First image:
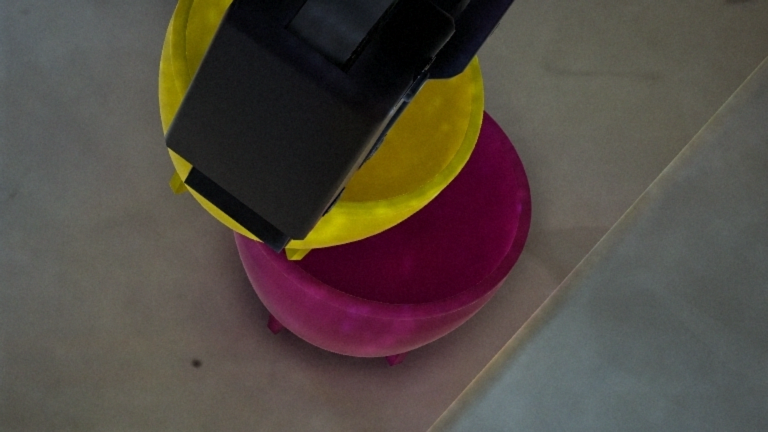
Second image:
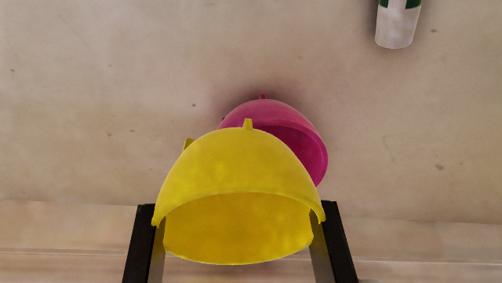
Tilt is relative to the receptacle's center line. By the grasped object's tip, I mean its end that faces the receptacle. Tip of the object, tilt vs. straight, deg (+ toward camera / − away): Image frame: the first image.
-3°

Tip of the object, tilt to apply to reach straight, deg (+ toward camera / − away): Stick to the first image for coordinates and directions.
3°

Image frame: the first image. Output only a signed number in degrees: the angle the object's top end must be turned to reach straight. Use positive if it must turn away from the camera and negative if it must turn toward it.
3

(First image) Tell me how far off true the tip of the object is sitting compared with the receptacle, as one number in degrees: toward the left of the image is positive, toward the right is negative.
9°

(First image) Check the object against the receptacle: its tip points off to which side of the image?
Left

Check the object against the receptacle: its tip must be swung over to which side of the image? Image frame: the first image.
Right

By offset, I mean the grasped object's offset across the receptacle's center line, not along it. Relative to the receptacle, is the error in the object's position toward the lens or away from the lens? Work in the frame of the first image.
Toward the lens

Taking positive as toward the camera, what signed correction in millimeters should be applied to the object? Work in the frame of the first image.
-10 mm

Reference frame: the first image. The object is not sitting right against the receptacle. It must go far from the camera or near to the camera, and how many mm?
Far from the camera, by 10 mm.

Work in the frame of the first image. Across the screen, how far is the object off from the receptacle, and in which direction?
23 mm to the left
